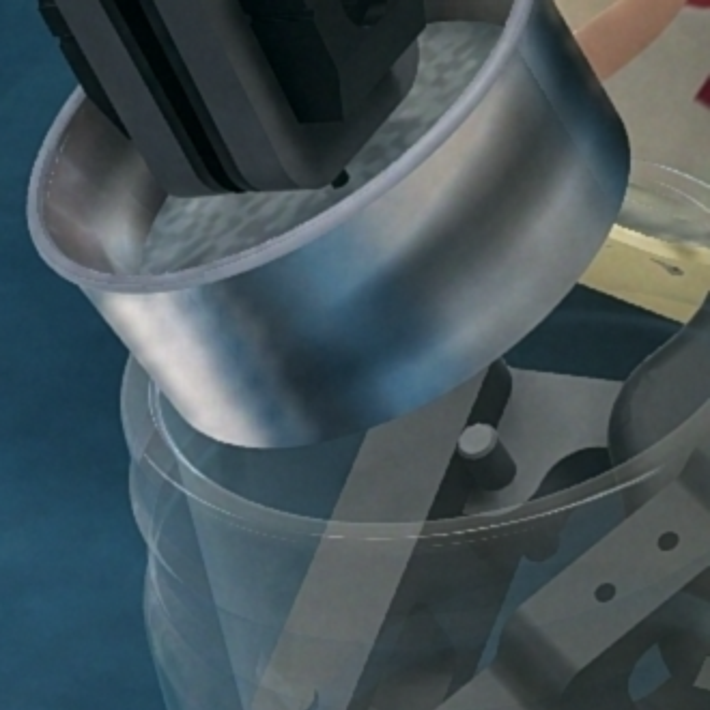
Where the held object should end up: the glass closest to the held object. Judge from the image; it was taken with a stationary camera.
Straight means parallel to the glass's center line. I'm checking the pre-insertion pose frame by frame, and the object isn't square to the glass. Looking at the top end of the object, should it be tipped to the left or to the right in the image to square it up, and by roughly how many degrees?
To the right, about 18.3°

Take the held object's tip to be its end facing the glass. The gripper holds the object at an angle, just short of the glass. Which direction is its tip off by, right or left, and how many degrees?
Right, 18.3 degrees

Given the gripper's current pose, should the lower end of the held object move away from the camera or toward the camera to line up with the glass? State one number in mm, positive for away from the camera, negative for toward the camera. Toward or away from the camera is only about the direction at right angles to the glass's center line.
-1.6

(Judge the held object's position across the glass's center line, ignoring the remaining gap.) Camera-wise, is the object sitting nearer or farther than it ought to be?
farther
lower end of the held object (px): (392, 257)
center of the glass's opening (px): (449, 333)
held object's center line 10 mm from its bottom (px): (338, 177)
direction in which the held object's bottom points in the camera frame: [0.54, 0.68, 0.49]
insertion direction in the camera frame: [0.25, 0.79, 0.57]
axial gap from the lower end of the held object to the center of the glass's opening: 8.4 mm
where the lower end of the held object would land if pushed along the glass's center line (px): (409, 332)
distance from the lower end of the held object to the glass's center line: 3.9 mm
